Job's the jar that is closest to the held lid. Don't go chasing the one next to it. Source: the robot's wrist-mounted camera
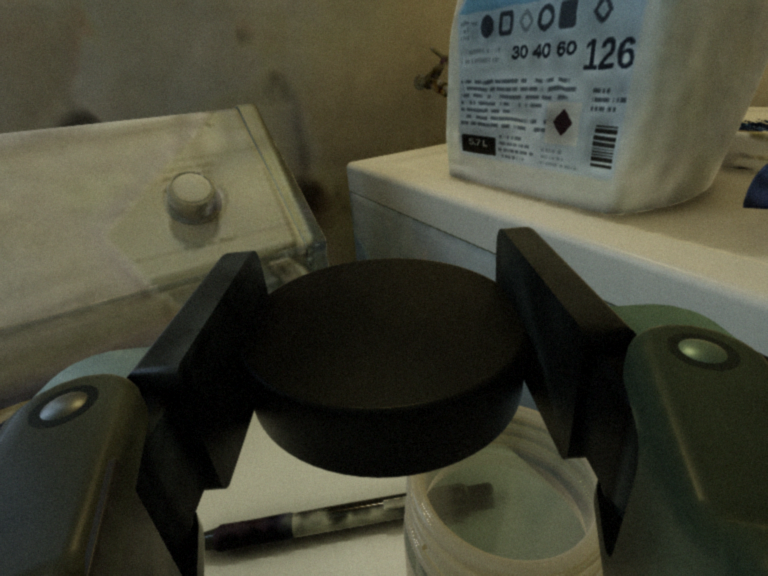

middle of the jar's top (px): [506, 470]
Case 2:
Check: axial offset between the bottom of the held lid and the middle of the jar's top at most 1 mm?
no
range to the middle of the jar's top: 10.4 cm
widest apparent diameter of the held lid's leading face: 269 px
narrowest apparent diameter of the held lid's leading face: 173 px
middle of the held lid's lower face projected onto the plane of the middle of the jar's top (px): [394, 463]
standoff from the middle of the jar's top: 27 mm
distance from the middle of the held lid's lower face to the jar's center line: 25 mm
